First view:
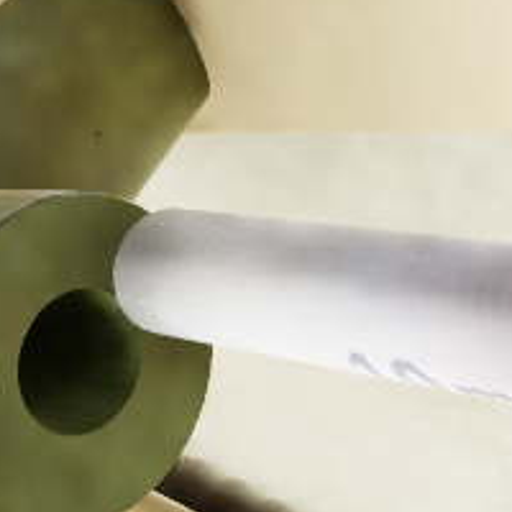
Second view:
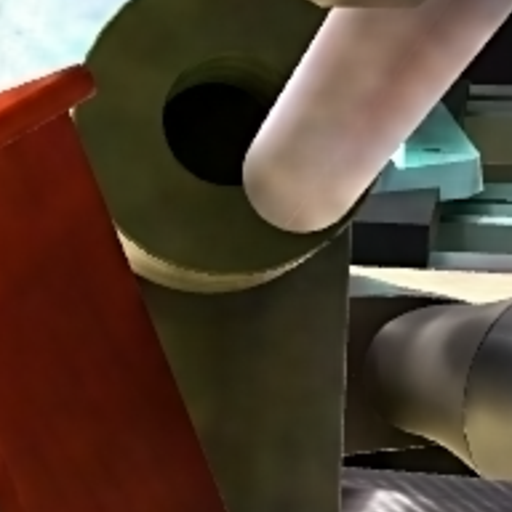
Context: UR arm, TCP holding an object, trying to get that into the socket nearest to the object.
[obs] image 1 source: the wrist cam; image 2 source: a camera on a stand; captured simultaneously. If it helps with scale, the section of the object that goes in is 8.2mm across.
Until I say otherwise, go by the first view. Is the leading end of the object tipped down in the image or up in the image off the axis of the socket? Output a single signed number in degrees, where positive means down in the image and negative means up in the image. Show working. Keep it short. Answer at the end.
Leading end at (165, 269)
30 mm back along its center line: (457, 313)
If it were straight, that would be at (501, 290)
The difference has a component of 27.1 px down in the image
At about 18.53 px/mm, that's 27.1 / 18.53 = 1.5 mm
Its back end leans asin(1.5 / 30) = 3° that way, so its leading end points up in the image
=> -3

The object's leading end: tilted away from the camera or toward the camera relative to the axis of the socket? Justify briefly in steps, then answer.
Leading end at (165, 269)
30 mm back along its center line: (457, 313)
If it were straight, that would be at (501, 290)
The difference has a component of 38.3 px toward the camera
At about 12.3 px/mm, that's 38.3 / 12.3 = 3.1 mm
Its back end leans asin(3.1 / 30) = 6° that way, so its leading end points away from the camera
=> away

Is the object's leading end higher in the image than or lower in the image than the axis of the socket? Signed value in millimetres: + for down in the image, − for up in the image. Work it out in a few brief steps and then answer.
Leading end at (165, 269), socket at (81, 361)
Gap along the axis ≈ 7.6 mm
Pushed straight in, it lands at (95, 265)
Its miss has a component of 97.7 px up in the image
Scale that way ≈ 14.99 px/mm
Offset = 97.7 / 14.99 = 6.5 mm
=> -6.5

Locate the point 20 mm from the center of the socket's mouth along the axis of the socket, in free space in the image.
(276, 385)

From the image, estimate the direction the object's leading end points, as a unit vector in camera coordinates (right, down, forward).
[-0.70, 0.05, 0.71]

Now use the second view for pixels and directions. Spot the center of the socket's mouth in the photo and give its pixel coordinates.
(231, 118)

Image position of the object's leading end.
(300, 176)

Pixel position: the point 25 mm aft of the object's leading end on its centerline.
(352, 102)

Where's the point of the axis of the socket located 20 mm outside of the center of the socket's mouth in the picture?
(250, 89)

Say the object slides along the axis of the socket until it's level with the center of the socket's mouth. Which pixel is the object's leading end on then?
(291, 184)
